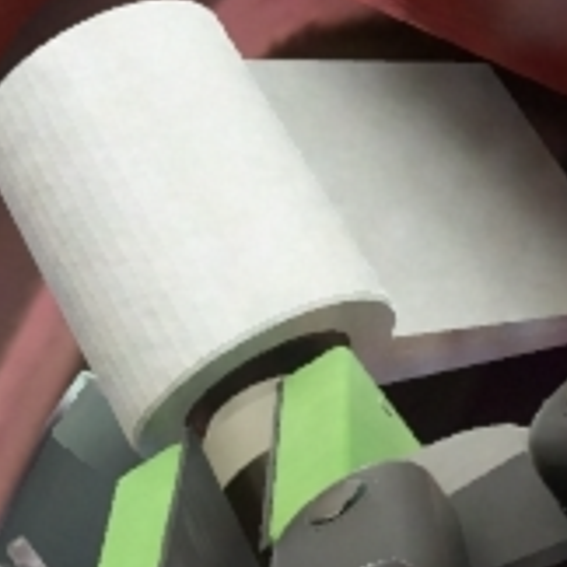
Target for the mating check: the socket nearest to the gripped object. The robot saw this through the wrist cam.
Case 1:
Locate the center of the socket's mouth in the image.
(268, 385)

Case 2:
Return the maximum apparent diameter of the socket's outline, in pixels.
163 px

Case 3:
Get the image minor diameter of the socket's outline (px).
54 px

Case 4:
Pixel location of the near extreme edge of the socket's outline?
(254, 360)

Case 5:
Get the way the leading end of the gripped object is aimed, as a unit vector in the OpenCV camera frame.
[-0.36, -0.72, 0.59]

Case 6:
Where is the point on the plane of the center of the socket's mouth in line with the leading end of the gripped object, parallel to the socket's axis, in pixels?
(248, 386)

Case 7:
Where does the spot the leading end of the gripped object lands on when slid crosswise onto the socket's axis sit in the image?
(280, 407)

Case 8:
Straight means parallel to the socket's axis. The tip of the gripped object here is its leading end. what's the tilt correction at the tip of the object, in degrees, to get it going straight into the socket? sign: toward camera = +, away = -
+6°

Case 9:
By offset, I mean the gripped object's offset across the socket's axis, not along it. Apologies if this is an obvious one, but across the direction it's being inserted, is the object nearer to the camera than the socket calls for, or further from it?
nearer

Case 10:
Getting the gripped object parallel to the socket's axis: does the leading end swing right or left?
left

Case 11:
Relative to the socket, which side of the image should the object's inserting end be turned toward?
Left
